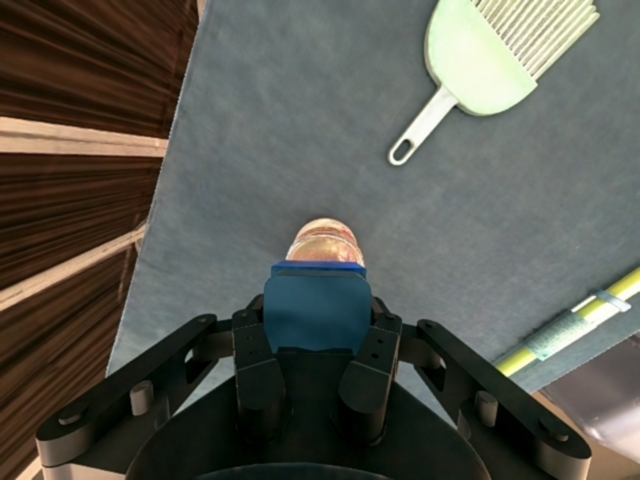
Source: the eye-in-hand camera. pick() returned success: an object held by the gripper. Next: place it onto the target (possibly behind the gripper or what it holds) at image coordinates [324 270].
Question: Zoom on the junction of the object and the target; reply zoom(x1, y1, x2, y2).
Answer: zoom(210, 180, 420, 390)
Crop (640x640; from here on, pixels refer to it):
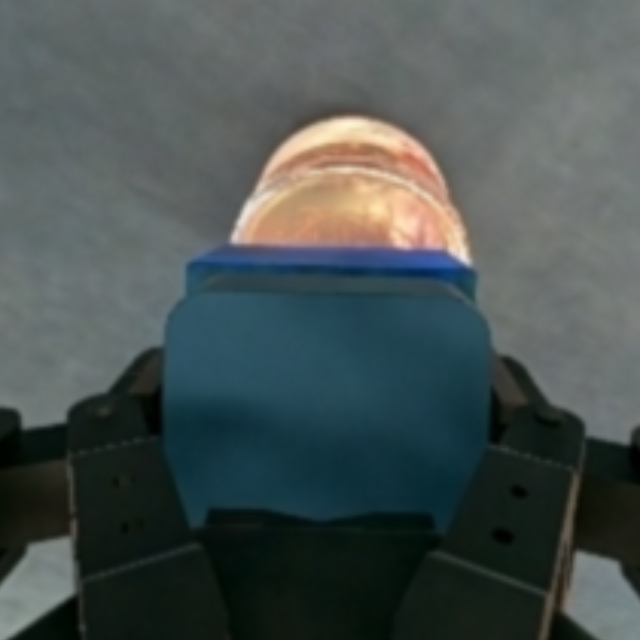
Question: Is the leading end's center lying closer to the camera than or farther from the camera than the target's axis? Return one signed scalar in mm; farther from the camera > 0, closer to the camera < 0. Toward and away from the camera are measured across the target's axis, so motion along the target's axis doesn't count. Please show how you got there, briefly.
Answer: Leading end at (331, 359), target at (348, 277)
Gap along the axis ≈ 41.6 mm
Pushed straight on, it lands at (337, 279)
Its miss has a component of 3.2 px farther from the camera
Scale that way ≈ 2.55 px/mm
Offset = 3.2 / 2.55 = 1.3 mm
Answer: 1.3
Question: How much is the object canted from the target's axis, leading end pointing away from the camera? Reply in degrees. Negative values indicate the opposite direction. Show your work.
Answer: If it were straight, the object would be seen about 39° from end-on
It's seen about 17° from end-on
Its tail end leans 39 - 17 = 22° closer to the camera, so its leading end points farther from the camera
Answer: 22
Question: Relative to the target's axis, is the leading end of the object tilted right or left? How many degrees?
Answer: 0 degrees
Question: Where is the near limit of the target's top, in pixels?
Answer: (355, 162)
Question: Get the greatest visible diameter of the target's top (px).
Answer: 244 px
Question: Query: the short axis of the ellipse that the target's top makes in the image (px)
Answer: 211 px
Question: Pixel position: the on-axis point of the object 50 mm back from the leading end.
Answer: (325, 438)
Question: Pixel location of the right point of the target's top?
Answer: (471, 284)
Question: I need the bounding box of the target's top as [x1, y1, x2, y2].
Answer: [227, 162, 471, 374]
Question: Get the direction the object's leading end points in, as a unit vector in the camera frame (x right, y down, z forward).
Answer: [0.02, 0.00, 1.00]
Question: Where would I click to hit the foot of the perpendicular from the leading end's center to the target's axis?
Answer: (345, 357)
